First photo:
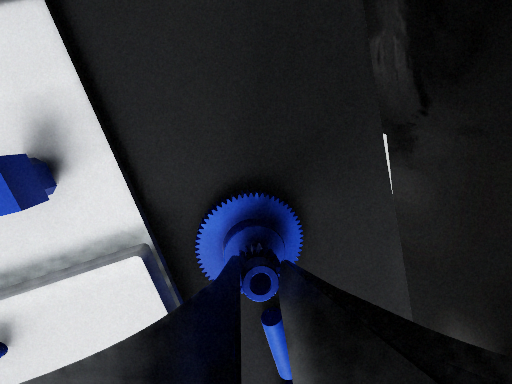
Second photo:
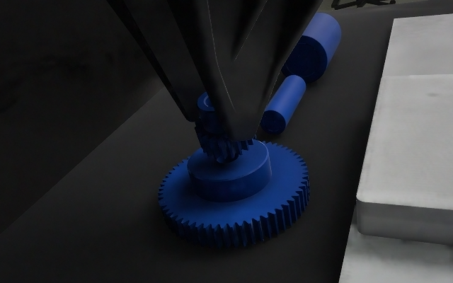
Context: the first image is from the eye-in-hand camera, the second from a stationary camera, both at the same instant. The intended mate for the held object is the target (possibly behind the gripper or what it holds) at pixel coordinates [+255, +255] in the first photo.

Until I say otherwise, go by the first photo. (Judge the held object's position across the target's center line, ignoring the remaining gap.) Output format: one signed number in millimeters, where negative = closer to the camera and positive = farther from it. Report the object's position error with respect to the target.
1

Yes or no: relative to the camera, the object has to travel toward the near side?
Yes

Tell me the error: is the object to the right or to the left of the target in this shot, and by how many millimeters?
To the left, 2 millimeters

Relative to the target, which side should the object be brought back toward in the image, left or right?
Right

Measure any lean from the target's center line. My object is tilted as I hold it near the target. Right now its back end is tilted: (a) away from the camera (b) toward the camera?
b
